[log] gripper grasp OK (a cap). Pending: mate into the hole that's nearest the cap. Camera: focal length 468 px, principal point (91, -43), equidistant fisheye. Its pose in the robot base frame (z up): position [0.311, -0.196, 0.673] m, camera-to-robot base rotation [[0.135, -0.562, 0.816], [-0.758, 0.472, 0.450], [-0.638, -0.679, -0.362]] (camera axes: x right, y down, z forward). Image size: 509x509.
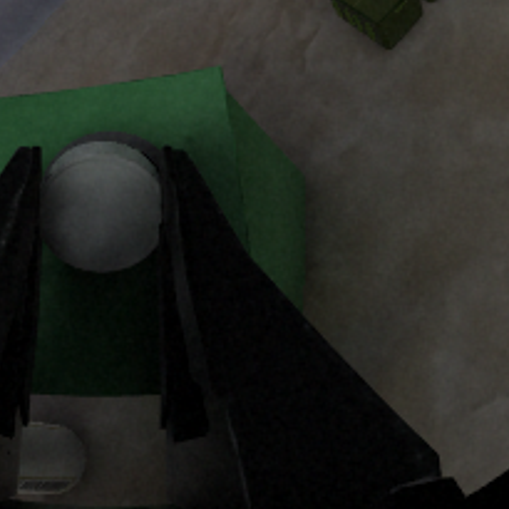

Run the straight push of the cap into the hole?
Not yet. Tilt the cap's tail end 10 deg to the left and 20 deg toward the top of the picture, pivoting on its leading end. Then push it straight in.

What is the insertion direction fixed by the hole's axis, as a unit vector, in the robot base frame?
[0.44, 0.44, -0.78]

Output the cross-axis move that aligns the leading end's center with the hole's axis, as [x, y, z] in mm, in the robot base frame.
[-0.4, 0.2, -0.1]

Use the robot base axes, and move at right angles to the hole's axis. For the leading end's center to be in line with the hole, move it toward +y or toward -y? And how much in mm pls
0 mm

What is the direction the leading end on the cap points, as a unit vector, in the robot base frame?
[0.70, 0.50, -0.50]

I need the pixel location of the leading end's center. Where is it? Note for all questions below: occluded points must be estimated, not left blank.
(102, 198)

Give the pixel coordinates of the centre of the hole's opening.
(107, 200)

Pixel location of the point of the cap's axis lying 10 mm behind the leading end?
(102, 212)

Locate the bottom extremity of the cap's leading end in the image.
(103, 250)

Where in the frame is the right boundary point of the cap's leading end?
(163, 192)

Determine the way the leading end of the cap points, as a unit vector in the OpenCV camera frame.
[0.03, 0.19, 0.98]

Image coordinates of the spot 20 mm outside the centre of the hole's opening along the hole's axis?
(89, 198)

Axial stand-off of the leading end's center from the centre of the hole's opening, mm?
Hard to tell from nearly end-on: probably 0 to 14 mm. A look from the side would settle it.

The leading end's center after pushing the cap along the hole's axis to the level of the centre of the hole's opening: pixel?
(108, 198)

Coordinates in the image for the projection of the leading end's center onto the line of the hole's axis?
(101, 199)

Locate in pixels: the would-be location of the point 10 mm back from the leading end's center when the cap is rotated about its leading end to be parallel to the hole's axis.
(93, 197)
